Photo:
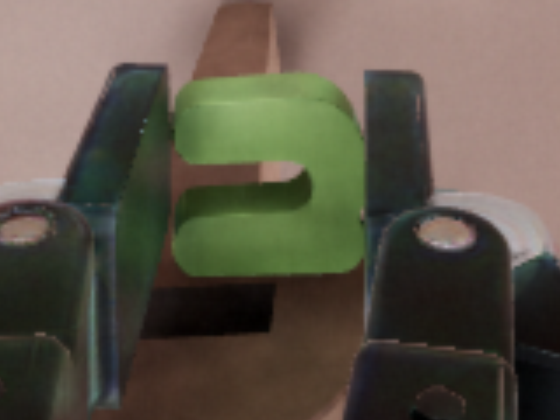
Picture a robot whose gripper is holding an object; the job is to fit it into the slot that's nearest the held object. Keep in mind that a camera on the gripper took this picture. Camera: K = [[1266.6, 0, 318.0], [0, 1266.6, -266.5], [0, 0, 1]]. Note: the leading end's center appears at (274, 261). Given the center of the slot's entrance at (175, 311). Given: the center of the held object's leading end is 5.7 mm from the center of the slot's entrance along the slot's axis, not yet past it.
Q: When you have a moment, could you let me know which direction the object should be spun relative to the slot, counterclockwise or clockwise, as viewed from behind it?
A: Clockwise

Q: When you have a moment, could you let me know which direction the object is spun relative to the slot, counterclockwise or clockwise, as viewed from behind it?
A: Counterclockwise

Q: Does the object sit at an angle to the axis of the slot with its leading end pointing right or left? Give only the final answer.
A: left

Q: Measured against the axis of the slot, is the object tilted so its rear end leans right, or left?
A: right

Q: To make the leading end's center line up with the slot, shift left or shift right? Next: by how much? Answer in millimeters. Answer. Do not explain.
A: left, 13.3 mm

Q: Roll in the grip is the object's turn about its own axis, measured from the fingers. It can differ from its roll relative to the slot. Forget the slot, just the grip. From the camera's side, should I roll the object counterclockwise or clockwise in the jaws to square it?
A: clockwise

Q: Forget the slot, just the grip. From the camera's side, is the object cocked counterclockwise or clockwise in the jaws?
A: counterclockwise

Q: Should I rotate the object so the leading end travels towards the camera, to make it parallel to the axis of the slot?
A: no

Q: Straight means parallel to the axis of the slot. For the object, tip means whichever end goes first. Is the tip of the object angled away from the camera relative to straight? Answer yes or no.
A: no
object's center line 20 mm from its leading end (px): (267, 110)
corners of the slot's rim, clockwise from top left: (87, 291), (276, 282), (270, 333), (70, 342)
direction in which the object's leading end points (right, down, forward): [0.04, 0.99, 0.12]
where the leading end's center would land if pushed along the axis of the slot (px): (279, 299)
